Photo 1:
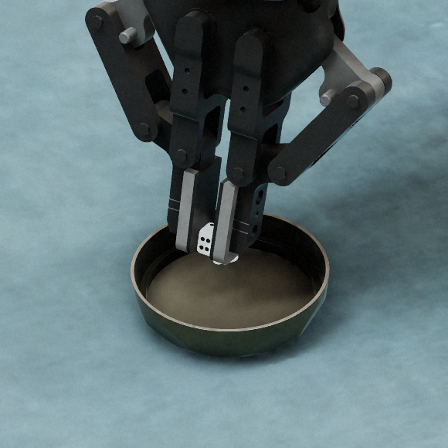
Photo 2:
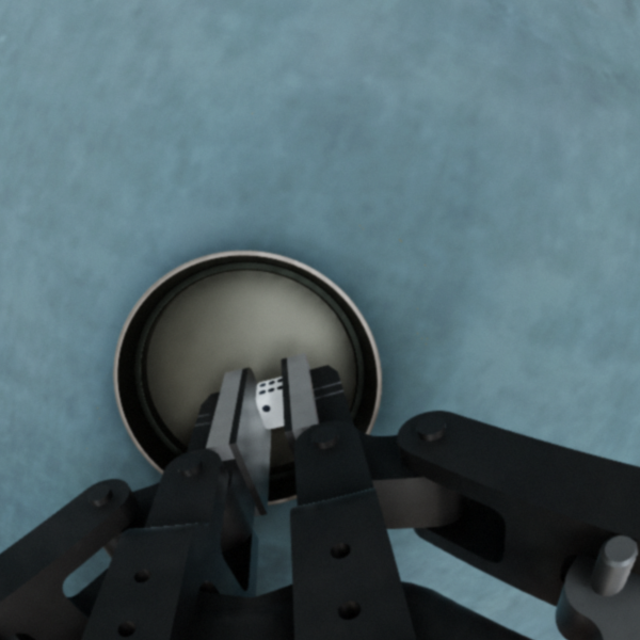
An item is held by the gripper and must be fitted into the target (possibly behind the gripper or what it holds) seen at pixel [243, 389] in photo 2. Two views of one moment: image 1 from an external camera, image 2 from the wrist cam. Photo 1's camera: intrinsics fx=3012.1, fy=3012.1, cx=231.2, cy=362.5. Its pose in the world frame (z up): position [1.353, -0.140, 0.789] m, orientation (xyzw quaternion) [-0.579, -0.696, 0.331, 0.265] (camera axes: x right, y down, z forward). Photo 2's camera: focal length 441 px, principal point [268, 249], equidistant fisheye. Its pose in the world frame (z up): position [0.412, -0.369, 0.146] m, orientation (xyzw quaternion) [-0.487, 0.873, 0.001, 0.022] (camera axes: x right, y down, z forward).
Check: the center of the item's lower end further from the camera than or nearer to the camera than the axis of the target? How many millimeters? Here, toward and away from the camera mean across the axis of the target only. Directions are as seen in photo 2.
2.2 mm nearer
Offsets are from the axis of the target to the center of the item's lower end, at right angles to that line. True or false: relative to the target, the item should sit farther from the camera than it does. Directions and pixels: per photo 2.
True
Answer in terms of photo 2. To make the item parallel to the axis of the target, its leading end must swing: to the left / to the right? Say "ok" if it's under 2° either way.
right
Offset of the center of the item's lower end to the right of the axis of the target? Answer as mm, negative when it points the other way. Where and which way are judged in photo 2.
9.8
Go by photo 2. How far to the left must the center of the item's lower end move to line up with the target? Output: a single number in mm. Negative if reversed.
9.8
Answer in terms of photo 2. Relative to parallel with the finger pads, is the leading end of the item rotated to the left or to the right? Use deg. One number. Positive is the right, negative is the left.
1
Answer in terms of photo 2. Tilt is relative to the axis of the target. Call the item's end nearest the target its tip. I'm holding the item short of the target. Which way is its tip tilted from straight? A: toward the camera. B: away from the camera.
A
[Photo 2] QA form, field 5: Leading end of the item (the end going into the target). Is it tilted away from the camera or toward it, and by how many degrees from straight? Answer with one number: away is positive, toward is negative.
-13°
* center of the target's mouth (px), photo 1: [229, 268]
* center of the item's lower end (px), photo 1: [211, 252]
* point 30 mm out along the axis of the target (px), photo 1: [228, 210]
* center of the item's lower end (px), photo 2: [277, 392]
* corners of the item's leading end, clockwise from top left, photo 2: [254, 381], [290, 372], [300, 402], [265, 411]
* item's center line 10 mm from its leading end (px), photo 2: [277, 411]
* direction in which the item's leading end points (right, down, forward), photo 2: [0.02, -0.22, 0.98]
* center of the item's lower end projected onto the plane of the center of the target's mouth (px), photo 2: [277, 388]
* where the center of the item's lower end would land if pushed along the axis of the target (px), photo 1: [211, 258]
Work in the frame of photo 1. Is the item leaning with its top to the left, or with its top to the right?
Top to the right
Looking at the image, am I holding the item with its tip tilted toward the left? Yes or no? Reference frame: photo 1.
Yes
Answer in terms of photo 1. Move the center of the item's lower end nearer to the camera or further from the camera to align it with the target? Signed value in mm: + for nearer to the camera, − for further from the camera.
6.6
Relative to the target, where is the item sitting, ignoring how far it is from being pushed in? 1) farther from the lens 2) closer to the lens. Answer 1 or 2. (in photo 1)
1
